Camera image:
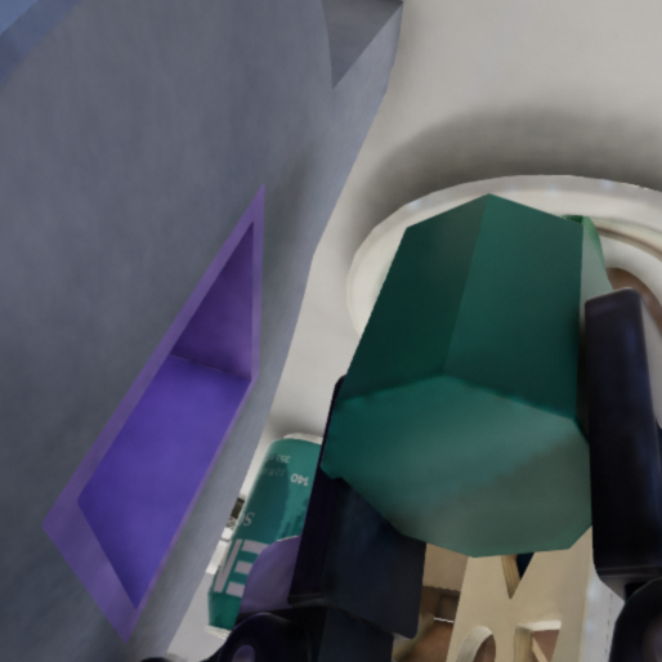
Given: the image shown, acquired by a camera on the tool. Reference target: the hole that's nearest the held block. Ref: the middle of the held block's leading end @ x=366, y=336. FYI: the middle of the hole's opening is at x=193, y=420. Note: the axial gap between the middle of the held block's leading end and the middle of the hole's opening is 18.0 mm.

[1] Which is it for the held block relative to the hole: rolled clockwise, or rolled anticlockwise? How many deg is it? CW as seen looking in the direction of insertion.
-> 6° clockwise
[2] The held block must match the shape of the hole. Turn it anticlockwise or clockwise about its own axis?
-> Anticlockwise
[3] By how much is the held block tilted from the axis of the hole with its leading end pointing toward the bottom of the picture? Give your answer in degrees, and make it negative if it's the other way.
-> 0
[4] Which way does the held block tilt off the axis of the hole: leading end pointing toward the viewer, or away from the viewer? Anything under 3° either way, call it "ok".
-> ok
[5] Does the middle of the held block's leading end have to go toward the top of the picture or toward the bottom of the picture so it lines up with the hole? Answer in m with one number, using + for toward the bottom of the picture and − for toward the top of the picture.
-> +0.0191
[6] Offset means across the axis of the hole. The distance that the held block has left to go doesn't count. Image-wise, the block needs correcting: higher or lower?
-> Lower
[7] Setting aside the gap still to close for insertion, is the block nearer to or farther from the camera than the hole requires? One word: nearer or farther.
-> farther
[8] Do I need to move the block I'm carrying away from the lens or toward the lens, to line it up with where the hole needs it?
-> I need to move it toward the lens.
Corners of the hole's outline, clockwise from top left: x=253, y=219, x=251, y=380, x=136, y=610, x=76, y=500
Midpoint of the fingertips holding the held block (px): x=492, y=360
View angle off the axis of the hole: 75°
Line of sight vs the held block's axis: 86°
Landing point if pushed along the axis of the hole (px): x=255, y=300
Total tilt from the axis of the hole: 1°
